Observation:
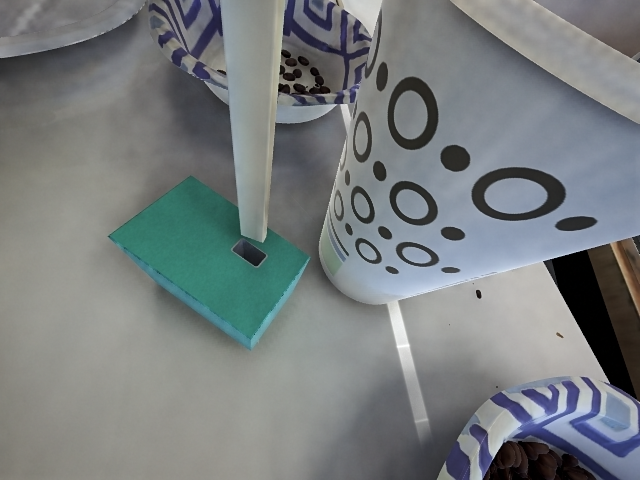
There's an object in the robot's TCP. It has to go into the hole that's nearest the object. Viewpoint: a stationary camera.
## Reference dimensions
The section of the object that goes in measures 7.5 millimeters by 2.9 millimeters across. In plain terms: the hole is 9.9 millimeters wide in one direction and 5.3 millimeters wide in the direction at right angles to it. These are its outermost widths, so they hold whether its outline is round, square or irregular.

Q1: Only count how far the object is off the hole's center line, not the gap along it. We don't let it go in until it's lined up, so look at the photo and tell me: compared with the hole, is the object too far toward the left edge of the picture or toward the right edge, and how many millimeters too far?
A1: Toward the right edge, 1.2 mm

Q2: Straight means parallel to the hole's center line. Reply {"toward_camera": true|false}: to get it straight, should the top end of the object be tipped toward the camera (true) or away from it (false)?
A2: {"toward_camera": true}

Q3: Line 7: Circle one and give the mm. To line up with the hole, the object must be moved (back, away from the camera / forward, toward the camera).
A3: Forward, toward the camera, 2.8 mm

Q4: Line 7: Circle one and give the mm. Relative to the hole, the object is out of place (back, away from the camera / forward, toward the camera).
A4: Back, away from the camera, 2.8 mm

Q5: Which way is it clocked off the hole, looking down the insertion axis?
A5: Counterclockwise
